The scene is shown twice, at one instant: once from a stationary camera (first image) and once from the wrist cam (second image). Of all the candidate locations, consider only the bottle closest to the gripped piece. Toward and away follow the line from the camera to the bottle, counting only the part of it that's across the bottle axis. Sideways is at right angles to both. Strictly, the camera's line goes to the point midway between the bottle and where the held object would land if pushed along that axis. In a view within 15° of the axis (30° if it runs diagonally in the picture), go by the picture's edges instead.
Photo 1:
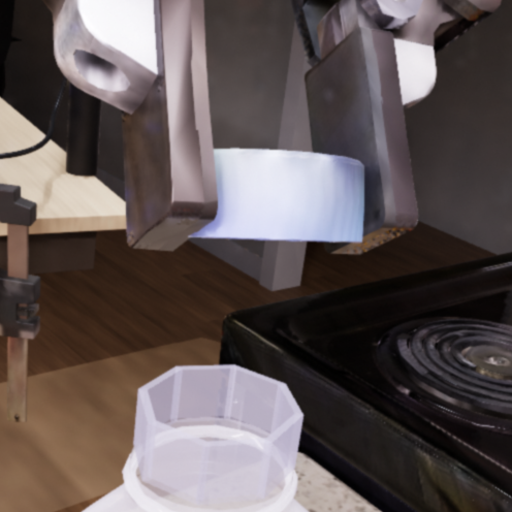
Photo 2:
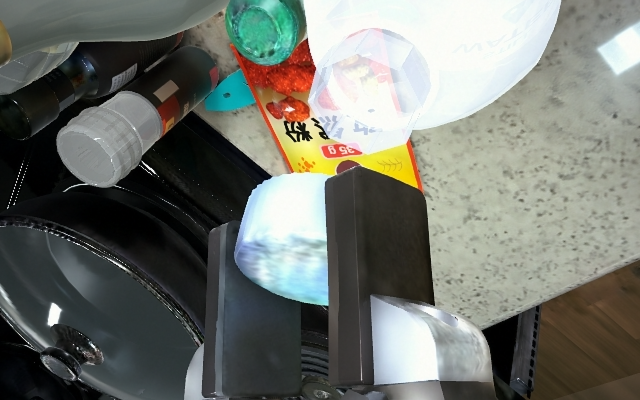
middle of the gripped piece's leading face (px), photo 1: (266, 239)
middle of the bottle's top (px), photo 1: (221, 401)
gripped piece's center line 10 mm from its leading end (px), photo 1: (268, 181)
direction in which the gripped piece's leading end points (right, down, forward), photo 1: [-0.04, 1.00, 0.04]
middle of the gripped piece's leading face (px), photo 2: (322, 216)
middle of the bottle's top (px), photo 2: (362, 104)
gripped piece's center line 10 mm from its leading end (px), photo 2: (314, 257)
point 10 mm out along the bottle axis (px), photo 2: (349, 126)
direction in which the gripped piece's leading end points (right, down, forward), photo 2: [0.17, -0.82, 0.54]
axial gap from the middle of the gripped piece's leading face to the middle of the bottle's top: 24.8 mm
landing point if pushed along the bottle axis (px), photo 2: (357, 154)
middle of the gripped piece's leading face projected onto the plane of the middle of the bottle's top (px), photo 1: (249, 366)

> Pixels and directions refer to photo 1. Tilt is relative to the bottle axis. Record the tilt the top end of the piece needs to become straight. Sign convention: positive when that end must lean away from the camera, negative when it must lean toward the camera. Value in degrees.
-19°

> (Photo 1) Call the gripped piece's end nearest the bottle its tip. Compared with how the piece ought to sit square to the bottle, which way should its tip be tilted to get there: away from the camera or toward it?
Away from the camera

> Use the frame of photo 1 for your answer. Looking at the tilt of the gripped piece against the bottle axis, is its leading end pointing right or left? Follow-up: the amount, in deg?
6° right

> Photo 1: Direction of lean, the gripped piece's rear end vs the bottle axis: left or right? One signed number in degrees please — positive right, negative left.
-6

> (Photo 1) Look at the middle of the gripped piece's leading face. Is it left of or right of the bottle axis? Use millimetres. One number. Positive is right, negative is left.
4.1

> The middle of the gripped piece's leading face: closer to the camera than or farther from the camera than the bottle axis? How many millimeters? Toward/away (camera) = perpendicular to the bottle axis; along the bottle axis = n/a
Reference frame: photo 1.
13.9 mm farther

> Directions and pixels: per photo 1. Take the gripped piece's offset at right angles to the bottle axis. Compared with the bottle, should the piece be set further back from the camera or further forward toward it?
Further forward
